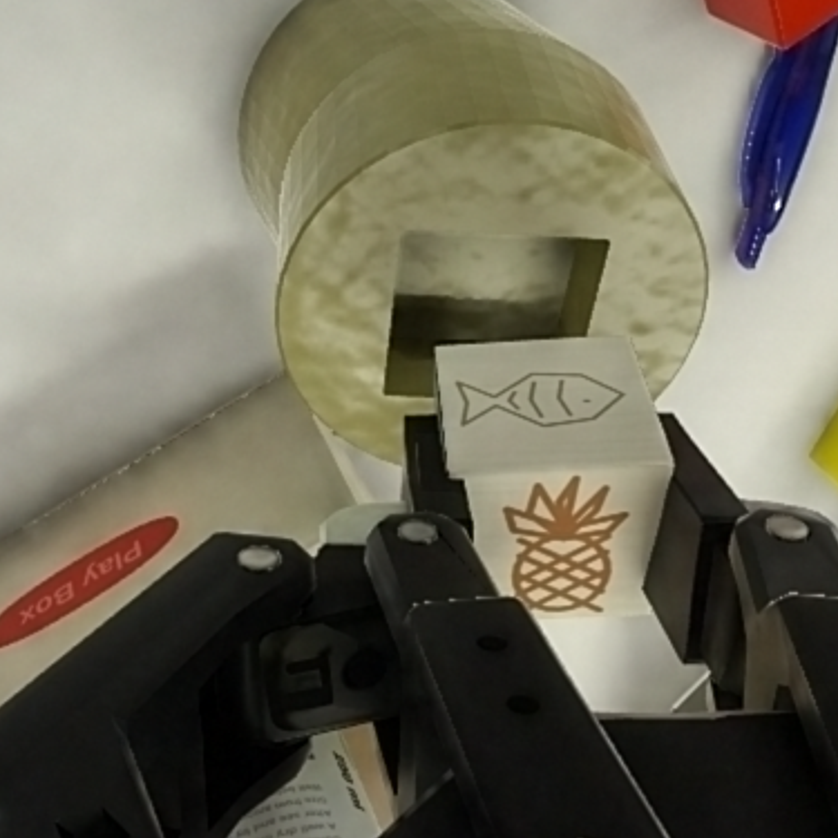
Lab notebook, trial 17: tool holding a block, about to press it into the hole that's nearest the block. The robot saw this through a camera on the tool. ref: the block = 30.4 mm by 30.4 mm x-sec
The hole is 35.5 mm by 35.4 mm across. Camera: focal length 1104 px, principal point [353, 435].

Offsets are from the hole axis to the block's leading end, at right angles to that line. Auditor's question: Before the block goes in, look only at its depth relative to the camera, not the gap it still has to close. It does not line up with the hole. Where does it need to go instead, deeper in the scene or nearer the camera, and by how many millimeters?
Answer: Nearer the camera, 3 mm
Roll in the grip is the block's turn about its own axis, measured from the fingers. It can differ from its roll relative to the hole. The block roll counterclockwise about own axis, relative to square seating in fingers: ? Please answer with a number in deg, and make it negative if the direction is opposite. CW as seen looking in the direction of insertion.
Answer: 5
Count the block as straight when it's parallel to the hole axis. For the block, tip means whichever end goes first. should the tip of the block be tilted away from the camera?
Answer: no
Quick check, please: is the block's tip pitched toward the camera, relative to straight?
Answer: No
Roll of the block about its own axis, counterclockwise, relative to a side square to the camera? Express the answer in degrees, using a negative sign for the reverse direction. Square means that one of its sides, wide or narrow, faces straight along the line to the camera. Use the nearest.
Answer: -11
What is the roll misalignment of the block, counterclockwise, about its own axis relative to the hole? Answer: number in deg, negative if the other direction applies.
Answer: 8
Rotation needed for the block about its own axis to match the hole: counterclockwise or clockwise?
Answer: Clockwise
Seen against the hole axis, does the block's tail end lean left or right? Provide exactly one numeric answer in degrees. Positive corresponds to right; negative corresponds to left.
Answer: 0
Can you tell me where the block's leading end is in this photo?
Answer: [527, 415]
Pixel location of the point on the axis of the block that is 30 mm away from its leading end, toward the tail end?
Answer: [555, 545]
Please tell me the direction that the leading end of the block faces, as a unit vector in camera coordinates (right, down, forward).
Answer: [-0.01, -0.62, 0.78]
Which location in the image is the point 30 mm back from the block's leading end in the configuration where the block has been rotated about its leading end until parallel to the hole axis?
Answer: [558, 552]
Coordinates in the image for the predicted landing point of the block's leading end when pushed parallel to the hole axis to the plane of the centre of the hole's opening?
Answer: [509, 333]
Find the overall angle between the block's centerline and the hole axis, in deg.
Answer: 3°
